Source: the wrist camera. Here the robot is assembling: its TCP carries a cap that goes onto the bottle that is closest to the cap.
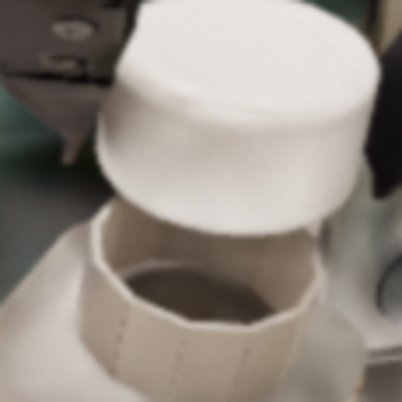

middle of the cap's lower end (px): [224, 162]
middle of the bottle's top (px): [207, 250]
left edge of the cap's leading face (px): [97, 140]
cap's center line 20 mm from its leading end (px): [245, 50]
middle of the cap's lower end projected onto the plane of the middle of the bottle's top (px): [218, 183]
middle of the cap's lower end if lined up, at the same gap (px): [212, 228]
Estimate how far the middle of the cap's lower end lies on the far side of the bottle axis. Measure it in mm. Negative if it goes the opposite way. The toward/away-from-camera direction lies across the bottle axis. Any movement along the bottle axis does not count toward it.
18
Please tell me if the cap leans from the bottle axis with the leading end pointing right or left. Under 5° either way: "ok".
ok
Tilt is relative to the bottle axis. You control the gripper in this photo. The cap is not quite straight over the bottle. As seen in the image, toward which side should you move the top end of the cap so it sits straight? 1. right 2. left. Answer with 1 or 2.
1
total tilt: 4°
